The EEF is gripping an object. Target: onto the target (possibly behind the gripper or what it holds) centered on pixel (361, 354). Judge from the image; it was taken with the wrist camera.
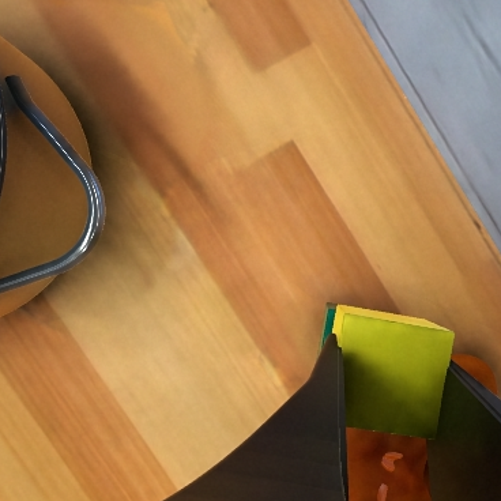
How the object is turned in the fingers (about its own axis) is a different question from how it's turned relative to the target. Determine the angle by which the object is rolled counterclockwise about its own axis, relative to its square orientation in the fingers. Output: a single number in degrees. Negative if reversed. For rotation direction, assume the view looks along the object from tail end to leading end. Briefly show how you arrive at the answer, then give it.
Across its leading end, its midline runs from (366, 398) to (381, 311)
Square in the fingers, that would run from (365, 398) to (382, 311)
So it's rolled about 1° counterclockwise
Answer: 1
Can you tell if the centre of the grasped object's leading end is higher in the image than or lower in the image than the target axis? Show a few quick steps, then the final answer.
Leading end at (374, 355), target at (361, 354)
Gap along the axis ≈ 19.6 mm
Pushed straight on, it lands at (366, 343)
Its miss has a component of 10.5 px up in the image
Scale that way ≈ 2.73 px/mm
Offset = 10.5 / 2.73 = 3.8 mm
Answer: higher
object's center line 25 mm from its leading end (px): (388, 373)
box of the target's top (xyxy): [314, 308, 406, 400]
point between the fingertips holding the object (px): (379, 351)
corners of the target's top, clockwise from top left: (328, 308), (406, 320), (393, 400), (314, 388)
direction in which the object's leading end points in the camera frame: [-0.10, 0.00, 0.99]
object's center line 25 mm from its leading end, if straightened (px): (387, 374)
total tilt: 1°
